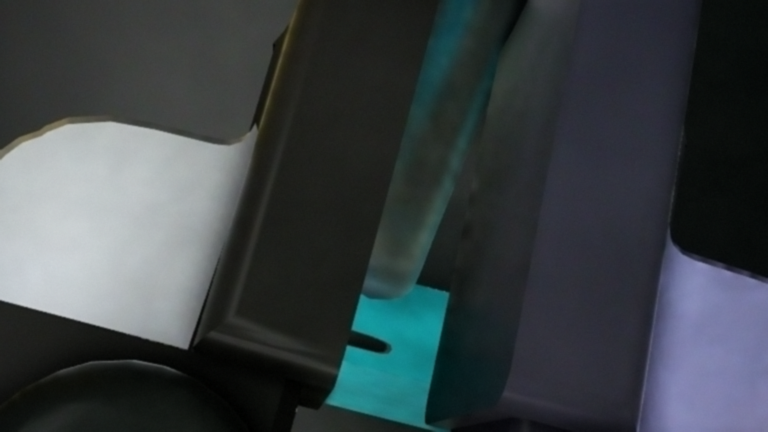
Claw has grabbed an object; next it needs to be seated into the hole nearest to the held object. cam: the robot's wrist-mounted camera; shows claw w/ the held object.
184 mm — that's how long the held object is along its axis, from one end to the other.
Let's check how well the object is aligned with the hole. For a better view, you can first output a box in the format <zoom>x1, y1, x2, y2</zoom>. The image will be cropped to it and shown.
<zoom>170, 100, 490, 420</zoom>
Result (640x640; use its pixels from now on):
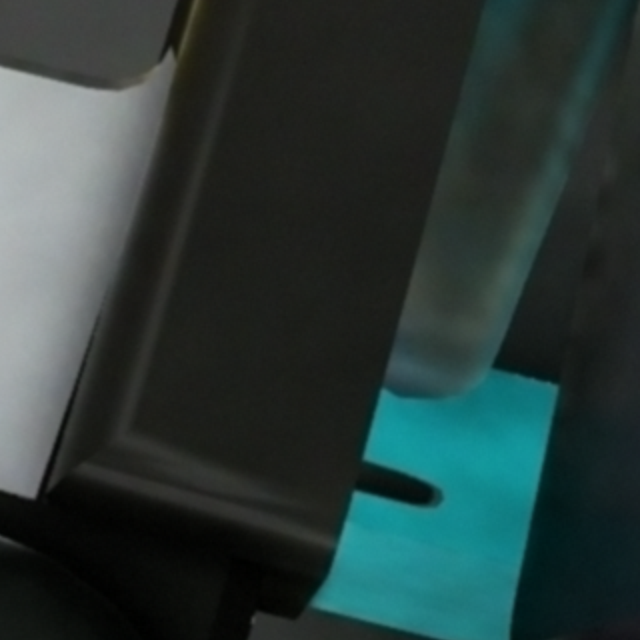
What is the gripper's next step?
Tilt the object's tail end 5° farther from the camera, pivoting on its leading end. Move the object 0.001 m left and 0.002 m closer to the camera. Then guide it straight in.
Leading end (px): (383, 384)
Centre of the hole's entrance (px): (352, 473)
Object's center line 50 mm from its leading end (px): (468, 132)
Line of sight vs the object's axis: 18°
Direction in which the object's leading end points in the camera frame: [-0.12, 0.38, 0.92]
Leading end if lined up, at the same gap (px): (368, 405)
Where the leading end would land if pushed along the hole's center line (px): (366, 454)
